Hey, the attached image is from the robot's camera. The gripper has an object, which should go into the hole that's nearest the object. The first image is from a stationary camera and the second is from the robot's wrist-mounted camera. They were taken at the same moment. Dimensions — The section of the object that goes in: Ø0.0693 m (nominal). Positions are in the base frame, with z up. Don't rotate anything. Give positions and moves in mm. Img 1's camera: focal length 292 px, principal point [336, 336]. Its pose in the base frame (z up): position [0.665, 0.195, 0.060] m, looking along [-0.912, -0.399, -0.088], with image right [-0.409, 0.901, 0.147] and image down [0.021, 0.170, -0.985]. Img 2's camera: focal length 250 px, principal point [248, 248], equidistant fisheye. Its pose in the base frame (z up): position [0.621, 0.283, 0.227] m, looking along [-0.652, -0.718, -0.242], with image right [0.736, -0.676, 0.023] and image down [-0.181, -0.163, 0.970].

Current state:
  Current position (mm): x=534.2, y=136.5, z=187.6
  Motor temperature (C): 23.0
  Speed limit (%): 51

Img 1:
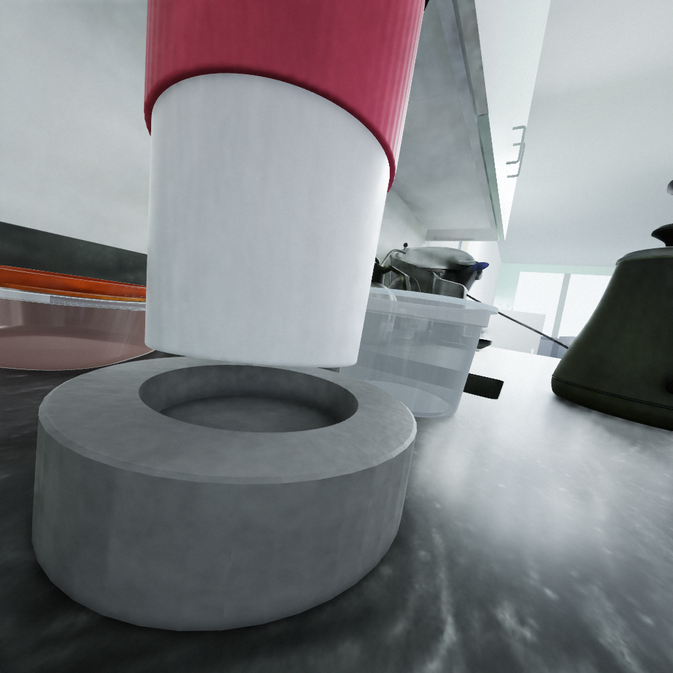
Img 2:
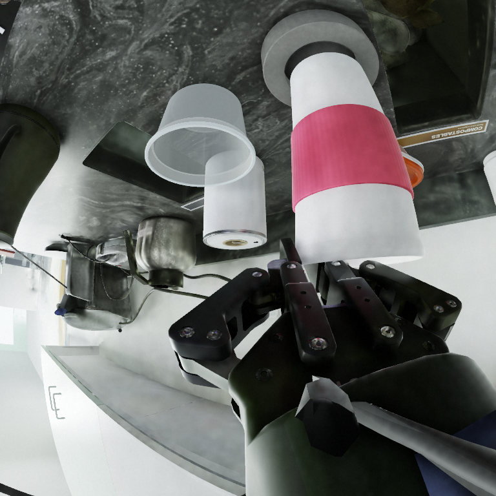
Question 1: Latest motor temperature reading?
23.0 C
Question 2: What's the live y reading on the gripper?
136.5
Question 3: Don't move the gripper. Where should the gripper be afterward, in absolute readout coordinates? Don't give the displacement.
x=534.2, y=136.5, z=187.6
